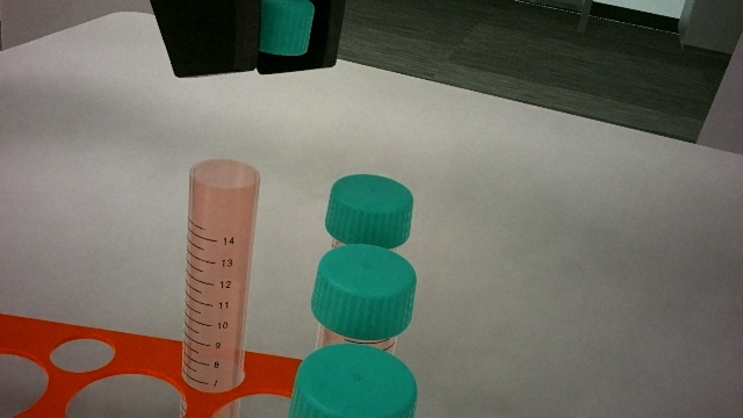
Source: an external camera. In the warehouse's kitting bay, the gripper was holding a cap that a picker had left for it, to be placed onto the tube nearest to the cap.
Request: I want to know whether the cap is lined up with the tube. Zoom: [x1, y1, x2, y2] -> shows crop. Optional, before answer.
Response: [130, 0, 420, 290]
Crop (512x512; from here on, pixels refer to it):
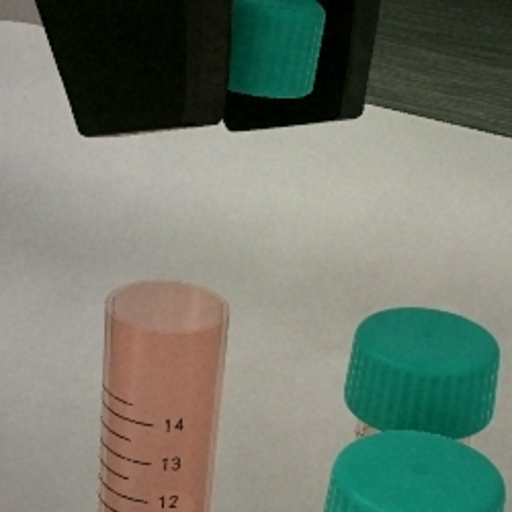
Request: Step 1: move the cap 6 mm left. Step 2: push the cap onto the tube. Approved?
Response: No. Swing the cap's back end 7 deg left and 3 deg toward the camera, pivoting on its bottom. Then make that move, and guide it straight on.
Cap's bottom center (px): (230, 70)
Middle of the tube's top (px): (168, 305)
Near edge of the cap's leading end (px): (230, 91)
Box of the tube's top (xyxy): [105, 279, 230, 332]
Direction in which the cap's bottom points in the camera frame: [-0.26, 0.89, 0.38]
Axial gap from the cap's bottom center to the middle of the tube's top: 33 mm
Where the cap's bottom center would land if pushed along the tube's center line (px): (209, 307)
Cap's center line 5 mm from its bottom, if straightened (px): (233, 31)
